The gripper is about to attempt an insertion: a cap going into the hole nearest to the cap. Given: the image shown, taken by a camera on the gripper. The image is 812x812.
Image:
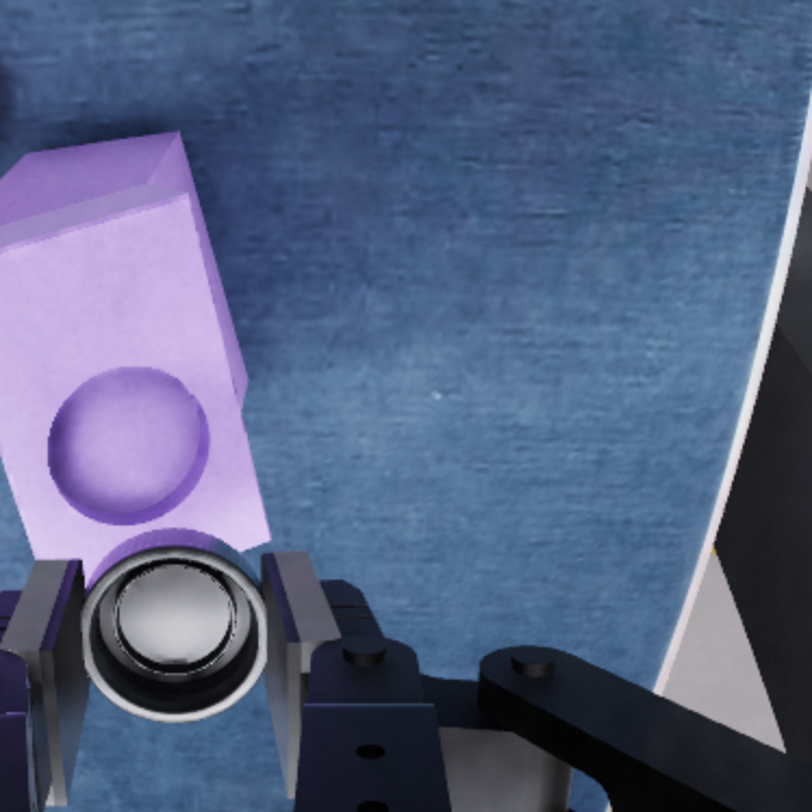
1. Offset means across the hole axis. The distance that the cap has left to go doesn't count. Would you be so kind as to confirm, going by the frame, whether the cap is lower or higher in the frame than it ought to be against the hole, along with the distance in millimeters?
Lower, 17.9 mm
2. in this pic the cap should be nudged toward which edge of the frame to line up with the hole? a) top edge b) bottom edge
a
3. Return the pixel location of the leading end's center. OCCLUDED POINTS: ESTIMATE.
[174, 612]
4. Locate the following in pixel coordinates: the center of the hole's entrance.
[130, 447]
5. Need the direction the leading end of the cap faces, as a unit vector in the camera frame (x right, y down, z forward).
[-0.05, -0.18, 0.98]
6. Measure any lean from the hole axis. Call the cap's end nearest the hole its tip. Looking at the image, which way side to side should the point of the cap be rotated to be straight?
Left
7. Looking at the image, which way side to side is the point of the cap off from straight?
Right
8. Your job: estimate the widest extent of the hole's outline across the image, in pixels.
167
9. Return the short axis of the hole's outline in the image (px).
154
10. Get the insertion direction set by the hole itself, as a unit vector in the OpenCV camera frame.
[-0.32, -0.25, 0.91]
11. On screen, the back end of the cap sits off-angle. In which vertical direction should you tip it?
Down
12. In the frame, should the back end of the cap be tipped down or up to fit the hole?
down
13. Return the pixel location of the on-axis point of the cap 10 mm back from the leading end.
[174, 637]
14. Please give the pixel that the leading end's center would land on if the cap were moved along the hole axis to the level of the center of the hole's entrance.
[129, 540]
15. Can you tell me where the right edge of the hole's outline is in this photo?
[210, 439]
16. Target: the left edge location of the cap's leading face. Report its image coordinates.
[82, 614]
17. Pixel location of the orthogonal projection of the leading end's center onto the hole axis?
[175, 506]
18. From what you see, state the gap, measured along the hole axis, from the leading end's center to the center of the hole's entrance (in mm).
29.9
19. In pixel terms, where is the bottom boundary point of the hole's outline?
[132, 525]
